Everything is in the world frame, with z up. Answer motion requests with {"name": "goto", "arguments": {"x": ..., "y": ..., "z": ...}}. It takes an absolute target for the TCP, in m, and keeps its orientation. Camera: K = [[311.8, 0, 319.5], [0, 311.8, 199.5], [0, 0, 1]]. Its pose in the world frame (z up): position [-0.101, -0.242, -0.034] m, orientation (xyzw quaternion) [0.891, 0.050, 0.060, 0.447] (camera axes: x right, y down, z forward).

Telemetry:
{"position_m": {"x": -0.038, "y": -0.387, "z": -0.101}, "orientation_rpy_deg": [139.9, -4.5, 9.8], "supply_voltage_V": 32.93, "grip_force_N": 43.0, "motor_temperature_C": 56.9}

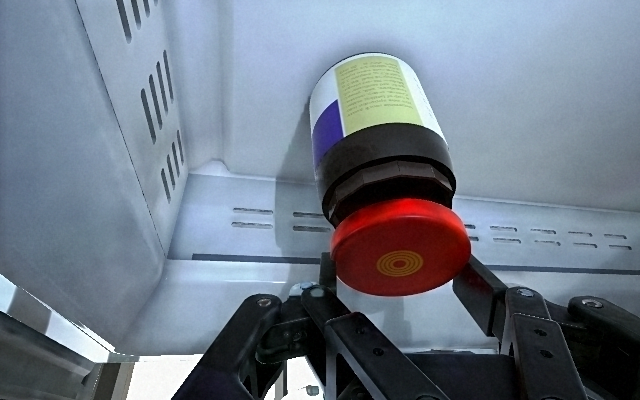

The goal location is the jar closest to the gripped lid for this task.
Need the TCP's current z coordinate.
-0.101 m
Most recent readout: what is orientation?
[139.9, -4.5, 9.8]
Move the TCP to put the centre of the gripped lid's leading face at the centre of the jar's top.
{"name": "goto", "arguments": {"x": -0.043, "y": -0.374, "z": -0.110}}
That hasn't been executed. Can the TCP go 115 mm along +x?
{"name": "goto", "arguments": {"x": 0.077, "y": -0.387, "z": -0.101}}
